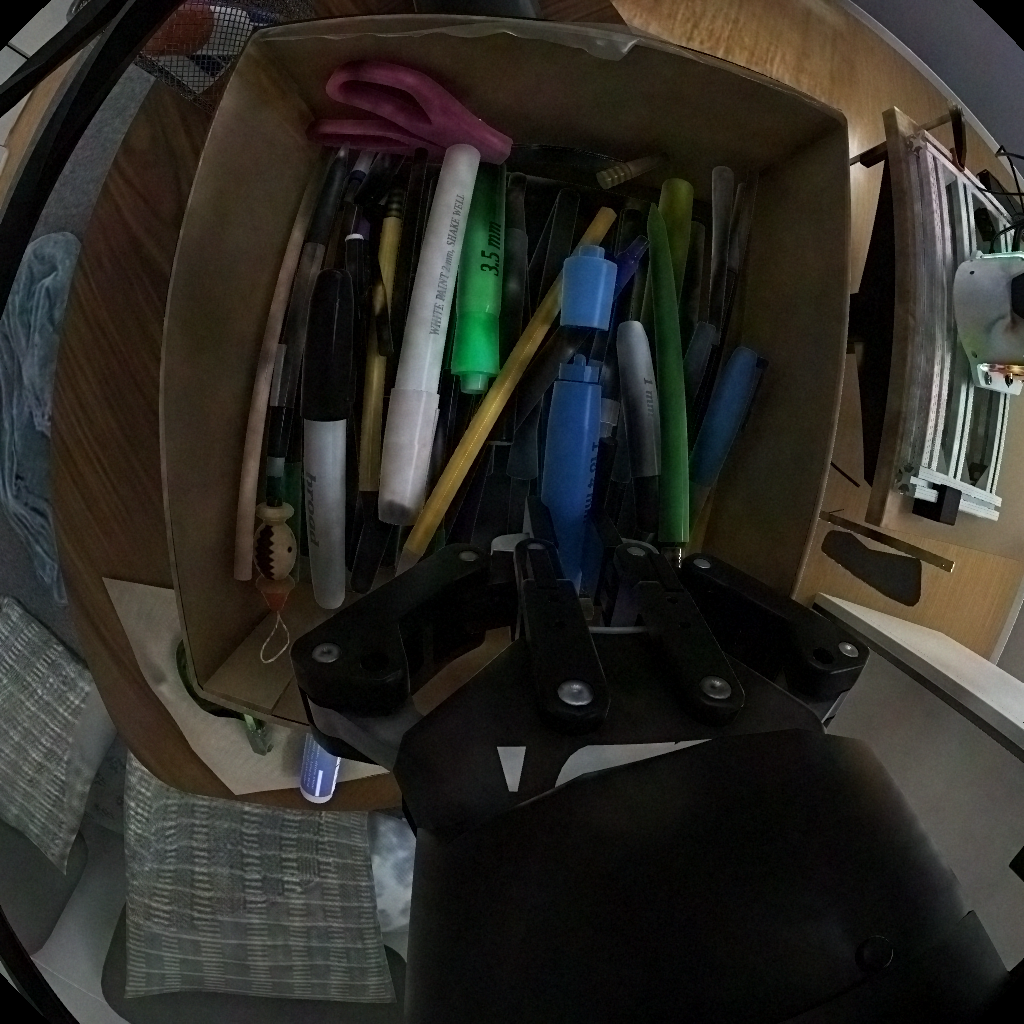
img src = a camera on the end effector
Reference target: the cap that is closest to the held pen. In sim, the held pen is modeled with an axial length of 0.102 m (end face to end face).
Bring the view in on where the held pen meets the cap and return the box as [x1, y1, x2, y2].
[470, 280, 700, 510]
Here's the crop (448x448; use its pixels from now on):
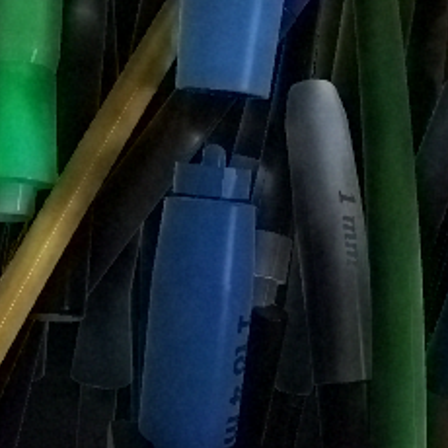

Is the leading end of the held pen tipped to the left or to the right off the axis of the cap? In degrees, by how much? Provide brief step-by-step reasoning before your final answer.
Leading end at (215, 144)
50 mm back along its center line: (188, 428)
If it were straight, that would be at (182, 426)
The difference has a component of 6.1 px to the right
At about 5.59 px/mm, that's 6.1 / 5.59 = 1.1 mm
Its rear end leans asin(1.1 / 50) = 1° that way, so its leading end points to the left
=> Left, 1°

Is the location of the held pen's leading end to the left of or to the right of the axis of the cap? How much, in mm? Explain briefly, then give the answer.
Leading end at (215, 144), cap at (222, 92)
Gap along the axis ≈ 9.0 mm
Pushed straight in, it lands at (220, 91)
Its miss has a component of 1.5 px to the left
Scale that way ≈ 5.95 px/mm
Offset = 1.5 / 5.95 = 0.3 mm
=> Left, 0.3 mm
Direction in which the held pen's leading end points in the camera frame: [0.07, -0.95, -0.32]
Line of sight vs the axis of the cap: 86°
